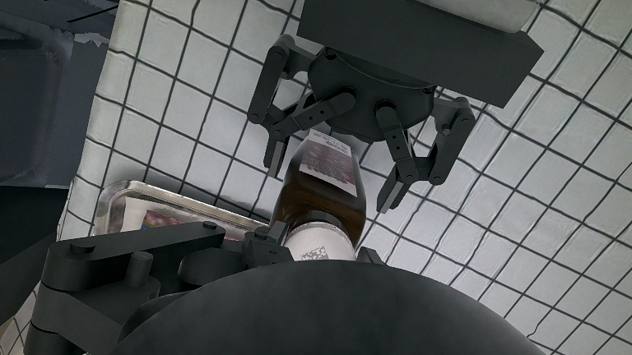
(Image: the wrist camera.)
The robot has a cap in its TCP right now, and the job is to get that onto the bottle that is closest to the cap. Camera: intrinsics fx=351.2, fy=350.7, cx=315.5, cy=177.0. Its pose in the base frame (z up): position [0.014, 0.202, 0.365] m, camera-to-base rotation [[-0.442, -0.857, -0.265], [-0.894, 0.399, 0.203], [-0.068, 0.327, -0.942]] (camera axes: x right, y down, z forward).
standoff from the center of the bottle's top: 18.3 mm
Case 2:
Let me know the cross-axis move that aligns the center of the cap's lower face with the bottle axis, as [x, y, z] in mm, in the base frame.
[-0.9, 2.8, 0.0]
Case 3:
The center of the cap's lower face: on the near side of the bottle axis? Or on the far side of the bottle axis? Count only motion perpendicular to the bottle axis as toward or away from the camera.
near side
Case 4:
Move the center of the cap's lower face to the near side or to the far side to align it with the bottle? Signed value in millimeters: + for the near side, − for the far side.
-2.2
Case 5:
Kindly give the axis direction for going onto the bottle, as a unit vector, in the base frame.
[0.00, 0.00, -1.00]
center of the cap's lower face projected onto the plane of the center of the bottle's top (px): (319, 241)
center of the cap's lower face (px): (317, 259)
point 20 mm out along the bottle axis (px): (312, 264)
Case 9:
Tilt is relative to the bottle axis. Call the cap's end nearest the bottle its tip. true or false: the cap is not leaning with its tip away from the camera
false
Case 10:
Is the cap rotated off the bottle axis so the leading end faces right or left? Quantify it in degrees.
3 degrees left
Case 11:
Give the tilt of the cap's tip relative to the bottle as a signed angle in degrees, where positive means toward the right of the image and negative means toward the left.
-3°
